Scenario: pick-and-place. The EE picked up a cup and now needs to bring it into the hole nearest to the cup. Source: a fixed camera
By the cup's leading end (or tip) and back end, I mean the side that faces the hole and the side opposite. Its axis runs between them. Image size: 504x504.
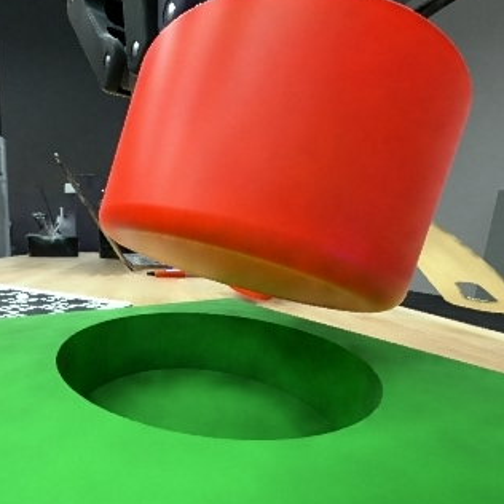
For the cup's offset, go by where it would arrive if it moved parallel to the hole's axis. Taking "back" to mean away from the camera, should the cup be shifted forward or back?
forward
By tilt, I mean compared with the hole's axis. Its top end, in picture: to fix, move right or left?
left
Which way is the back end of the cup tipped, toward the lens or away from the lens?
Away from the lens
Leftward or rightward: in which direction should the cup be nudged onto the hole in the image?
Leftward
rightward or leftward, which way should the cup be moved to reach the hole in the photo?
leftward
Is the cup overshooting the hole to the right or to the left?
right
